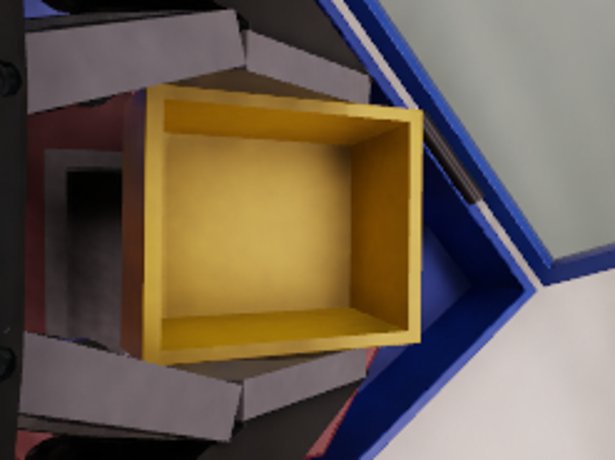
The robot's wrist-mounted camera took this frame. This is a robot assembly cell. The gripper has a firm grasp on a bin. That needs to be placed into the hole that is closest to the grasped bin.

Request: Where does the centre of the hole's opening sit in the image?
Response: (202, 278)
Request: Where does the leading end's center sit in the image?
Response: (257, 225)
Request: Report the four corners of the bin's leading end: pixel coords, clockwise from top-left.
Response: (123, 102), (371, 123), (370, 329), (120, 348)
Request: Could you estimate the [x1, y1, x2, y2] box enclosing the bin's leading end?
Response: [120, 102, 371, 348]
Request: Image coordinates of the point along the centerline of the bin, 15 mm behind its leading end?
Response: (277, 225)
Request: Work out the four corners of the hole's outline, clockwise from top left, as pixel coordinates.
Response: (65, 166), (312, 173), (315, 371), (68, 404)
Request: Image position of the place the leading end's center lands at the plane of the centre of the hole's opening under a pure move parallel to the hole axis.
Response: (222, 226)
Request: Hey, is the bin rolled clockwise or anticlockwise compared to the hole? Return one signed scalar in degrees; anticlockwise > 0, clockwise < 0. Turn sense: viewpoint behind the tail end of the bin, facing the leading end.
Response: -1
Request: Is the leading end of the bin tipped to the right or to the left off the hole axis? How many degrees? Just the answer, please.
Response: Right, 4°
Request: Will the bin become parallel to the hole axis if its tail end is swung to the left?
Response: No
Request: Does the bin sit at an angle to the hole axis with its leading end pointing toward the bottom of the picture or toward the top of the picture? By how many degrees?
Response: 0°
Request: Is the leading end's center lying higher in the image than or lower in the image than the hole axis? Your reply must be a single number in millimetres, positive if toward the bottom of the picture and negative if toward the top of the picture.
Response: -11.6
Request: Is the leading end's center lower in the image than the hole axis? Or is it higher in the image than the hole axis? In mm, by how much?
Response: Higher, 11.6 mm
